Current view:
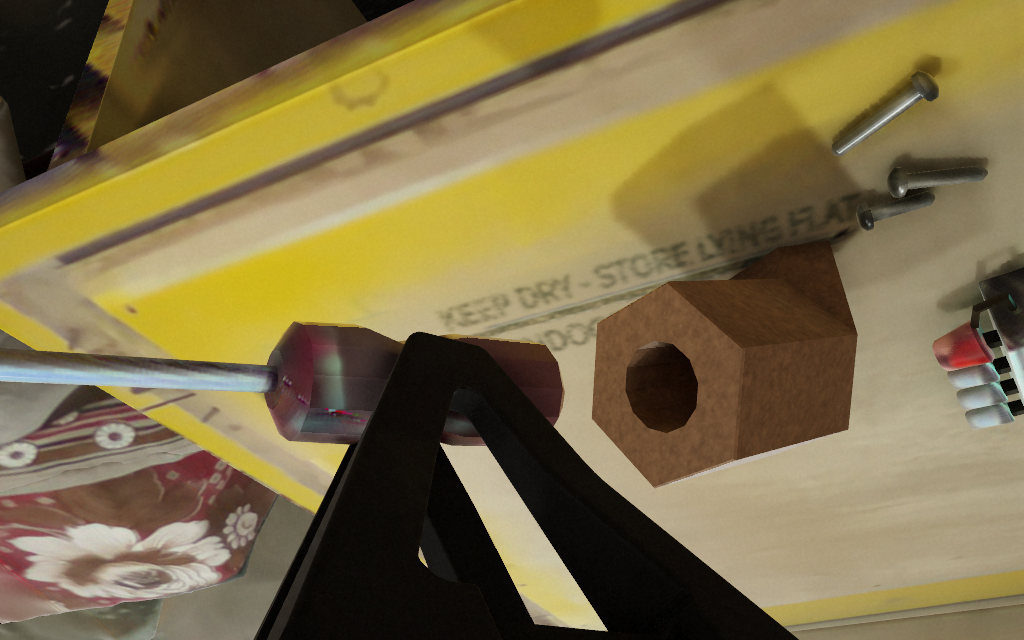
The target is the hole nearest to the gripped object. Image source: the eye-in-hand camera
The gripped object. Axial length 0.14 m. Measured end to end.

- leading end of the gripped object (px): (546, 394)
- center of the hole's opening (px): (660, 386)
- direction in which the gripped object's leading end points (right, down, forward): [0.82, 0.09, 0.56]
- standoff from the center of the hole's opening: 37.9 mm
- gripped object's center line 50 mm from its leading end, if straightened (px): (323, 426)
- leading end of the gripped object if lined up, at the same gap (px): (542, 404)
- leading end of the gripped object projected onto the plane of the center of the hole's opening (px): (664, 377)
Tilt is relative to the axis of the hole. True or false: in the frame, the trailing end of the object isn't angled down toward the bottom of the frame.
True
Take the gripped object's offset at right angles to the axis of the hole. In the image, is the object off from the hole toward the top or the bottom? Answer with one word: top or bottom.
top
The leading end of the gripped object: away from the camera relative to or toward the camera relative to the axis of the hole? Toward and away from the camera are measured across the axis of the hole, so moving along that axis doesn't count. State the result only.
toward
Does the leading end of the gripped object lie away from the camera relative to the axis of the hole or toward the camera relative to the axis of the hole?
toward
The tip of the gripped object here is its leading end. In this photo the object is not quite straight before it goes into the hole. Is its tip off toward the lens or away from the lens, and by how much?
Toward the lens, 6°
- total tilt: 11°
